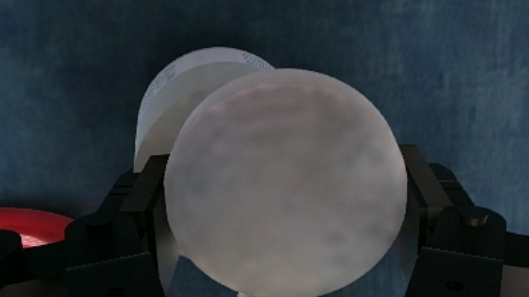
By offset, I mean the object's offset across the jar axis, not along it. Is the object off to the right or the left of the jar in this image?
The right

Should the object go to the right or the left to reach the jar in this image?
The left

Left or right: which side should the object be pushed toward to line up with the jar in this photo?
left

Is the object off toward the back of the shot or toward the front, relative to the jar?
Toward the front

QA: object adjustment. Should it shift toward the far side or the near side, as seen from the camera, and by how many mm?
Far side, 2 mm

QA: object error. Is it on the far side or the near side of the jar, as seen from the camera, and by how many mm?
Near side, 2 mm

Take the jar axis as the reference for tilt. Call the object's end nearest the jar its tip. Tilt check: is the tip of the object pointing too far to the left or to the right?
right
